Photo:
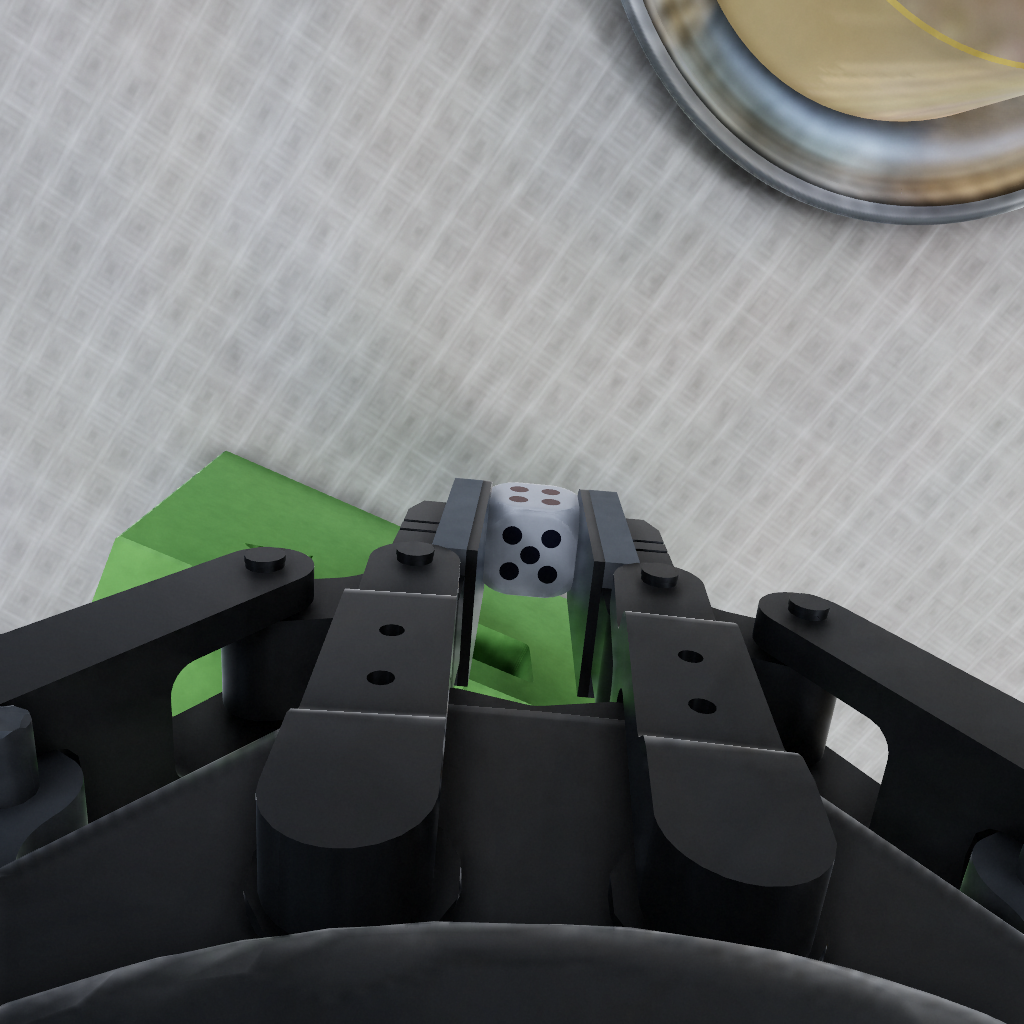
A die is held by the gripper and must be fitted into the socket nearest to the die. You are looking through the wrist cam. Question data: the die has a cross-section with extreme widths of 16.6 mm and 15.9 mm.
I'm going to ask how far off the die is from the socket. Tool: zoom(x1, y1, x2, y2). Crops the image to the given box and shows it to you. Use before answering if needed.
zoom(340, 410, 700, 770)
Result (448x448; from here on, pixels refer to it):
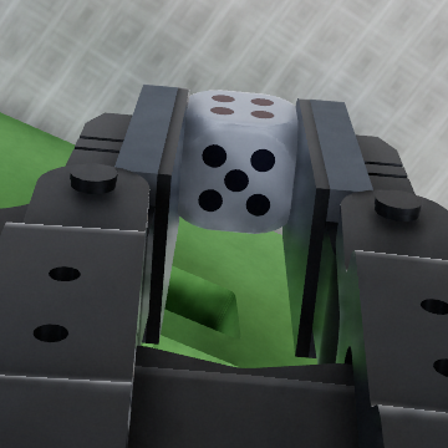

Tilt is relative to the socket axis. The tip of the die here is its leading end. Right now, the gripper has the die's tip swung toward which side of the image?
Right

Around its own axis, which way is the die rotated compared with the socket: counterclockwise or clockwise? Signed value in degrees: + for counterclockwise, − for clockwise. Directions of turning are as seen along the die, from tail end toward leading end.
-4

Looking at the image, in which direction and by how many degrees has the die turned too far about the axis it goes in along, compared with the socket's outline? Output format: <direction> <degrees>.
clockwise 4

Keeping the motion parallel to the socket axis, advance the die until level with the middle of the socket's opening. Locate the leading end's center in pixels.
(184,303)

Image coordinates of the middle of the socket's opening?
(188,294)

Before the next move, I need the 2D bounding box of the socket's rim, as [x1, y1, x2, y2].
[136, 252, 241, 341]

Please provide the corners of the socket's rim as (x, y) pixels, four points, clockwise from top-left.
(139,252), (235,292), (241,341), (136,297)

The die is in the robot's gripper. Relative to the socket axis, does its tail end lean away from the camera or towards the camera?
towards

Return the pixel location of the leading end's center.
(232,211)

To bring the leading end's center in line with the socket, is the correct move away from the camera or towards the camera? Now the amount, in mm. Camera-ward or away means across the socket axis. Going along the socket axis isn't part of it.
away, 4 mm
